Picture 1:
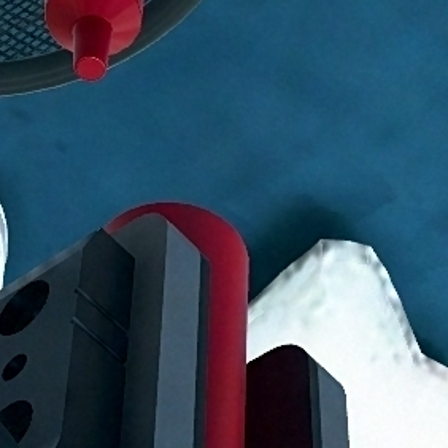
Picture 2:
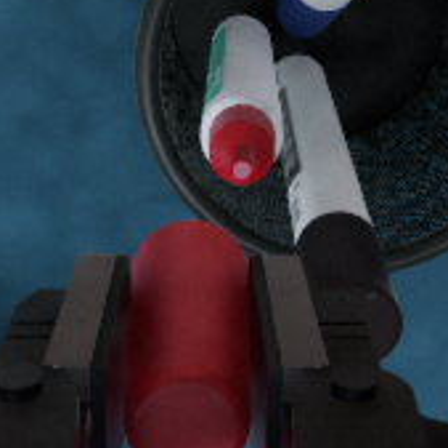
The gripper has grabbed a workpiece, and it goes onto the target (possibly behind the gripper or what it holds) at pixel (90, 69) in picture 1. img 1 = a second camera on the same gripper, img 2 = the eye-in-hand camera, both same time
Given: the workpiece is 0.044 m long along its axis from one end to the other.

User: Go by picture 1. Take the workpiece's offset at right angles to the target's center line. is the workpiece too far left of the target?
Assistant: no
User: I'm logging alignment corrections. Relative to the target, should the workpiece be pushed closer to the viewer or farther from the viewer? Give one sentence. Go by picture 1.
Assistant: It should be pushed closer to the viewer.
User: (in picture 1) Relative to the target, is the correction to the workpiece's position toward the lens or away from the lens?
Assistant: Toward the lens
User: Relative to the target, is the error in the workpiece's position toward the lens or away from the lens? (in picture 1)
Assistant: Away from the lens
